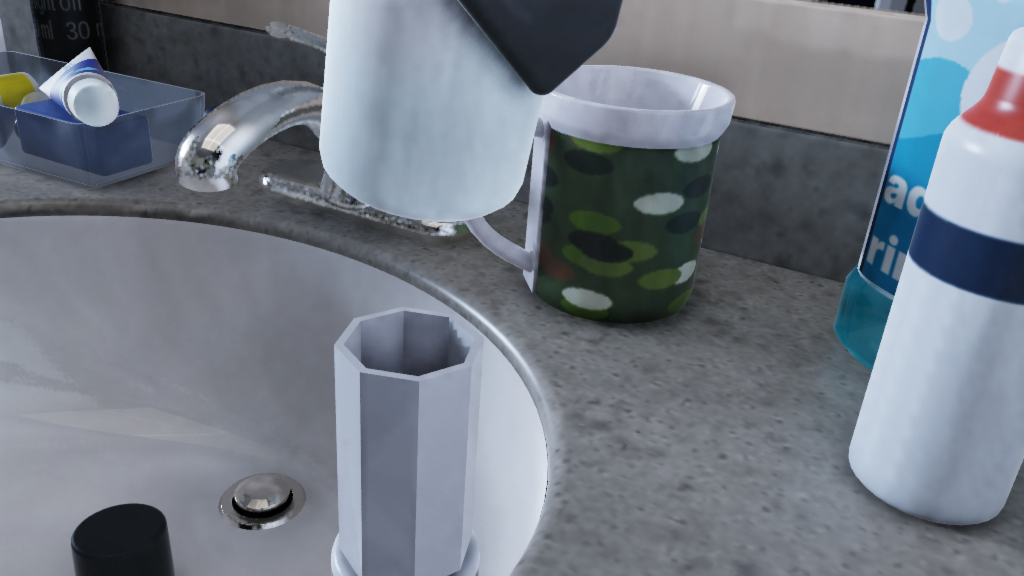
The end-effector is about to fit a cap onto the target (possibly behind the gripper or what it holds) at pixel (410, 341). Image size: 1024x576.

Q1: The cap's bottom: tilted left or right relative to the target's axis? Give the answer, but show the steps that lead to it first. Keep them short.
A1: Bottom at (421, 172)
20 mm back along its center line: (441, 42)
If it were straight, that would be at (424, 33)
The difference has a component of 16.9 px right
At about 7.39 px/mm, that's 16.9 / 7.39 = 2.3 mm
Its back end leans asin(2.3 / 20) = 7° that way, so its bottom points left
=> left
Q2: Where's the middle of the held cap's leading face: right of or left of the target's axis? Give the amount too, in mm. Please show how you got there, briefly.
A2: Bottom at (421, 172), target at (410, 341)
Gap along the axis ≈ 30.2 mm
Pushed straight on, it lands at (417, 348)
Its miss has a component of 7.1 px right
Scale that way ≈ 6.11 px/mm
Offset = 7.1 / 6.11 = 1.2 mm
=> 1.2 mm right
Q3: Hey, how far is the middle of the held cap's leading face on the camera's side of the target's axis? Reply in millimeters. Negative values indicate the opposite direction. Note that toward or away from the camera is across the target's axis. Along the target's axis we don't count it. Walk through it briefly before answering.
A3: Bottom at (421, 172), target at (410, 341)
Gap along the axis ≈ 30.2 mm
Pushed straight on, it lands at (417, 348)
Its miss has a component of 7.5 px closer to the camera
Scale that way ≈ 3.05 px/mm
Offset = 7.5 / 3.05 = 2.5 mm
=> 2.5
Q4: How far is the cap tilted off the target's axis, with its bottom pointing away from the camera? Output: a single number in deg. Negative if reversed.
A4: 10
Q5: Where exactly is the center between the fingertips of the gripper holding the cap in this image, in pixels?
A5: (525, 12)
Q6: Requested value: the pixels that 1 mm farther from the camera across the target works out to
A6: 3.0
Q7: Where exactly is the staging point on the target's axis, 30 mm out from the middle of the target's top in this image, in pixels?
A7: (413, 168)
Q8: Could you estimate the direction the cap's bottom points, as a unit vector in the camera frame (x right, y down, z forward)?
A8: [-0.20, 0.79, 0.58]
